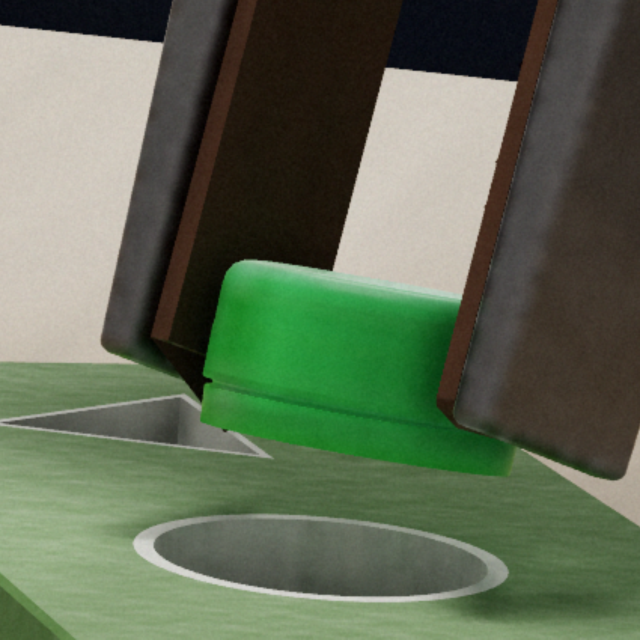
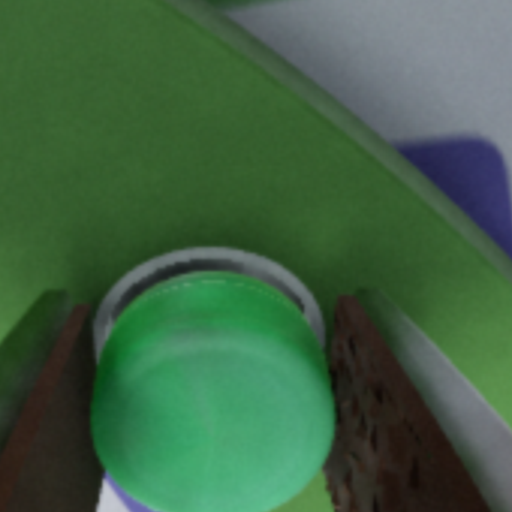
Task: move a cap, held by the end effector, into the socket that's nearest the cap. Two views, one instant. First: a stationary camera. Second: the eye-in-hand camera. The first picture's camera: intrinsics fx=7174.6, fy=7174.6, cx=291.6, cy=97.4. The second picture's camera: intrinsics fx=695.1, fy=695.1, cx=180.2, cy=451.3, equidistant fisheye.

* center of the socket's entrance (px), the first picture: (320, 557)
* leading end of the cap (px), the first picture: (355, 448)
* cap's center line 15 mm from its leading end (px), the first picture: (383, 287)
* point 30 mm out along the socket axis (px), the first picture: (346, 236)
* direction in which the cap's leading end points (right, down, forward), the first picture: [-0.17, 0.98, 0.00]
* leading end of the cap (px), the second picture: (211, 370)
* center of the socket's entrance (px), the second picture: (208, 346)
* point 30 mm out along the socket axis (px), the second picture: (213, 509)
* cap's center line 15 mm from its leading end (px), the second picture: (213, 437)
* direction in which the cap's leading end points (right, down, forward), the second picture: [0.02, -0.62, 0.79]
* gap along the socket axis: 10 mm
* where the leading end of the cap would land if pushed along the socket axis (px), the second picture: (210, 325)
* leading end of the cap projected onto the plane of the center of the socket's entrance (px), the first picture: (346, 551)

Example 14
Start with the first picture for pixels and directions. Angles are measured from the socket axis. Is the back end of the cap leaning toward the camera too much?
No

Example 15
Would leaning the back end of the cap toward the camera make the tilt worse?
No

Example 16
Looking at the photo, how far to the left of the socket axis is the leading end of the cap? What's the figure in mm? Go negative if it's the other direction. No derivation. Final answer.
-2

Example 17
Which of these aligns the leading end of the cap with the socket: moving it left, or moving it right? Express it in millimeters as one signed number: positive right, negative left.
-2

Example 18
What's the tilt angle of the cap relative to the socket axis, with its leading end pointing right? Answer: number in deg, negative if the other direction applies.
-5

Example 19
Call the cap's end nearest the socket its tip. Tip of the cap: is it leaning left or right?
Left.

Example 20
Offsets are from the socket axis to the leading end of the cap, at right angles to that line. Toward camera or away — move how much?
3 mm toward the camera.

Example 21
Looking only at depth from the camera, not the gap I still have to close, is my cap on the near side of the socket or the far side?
It's on the far side.
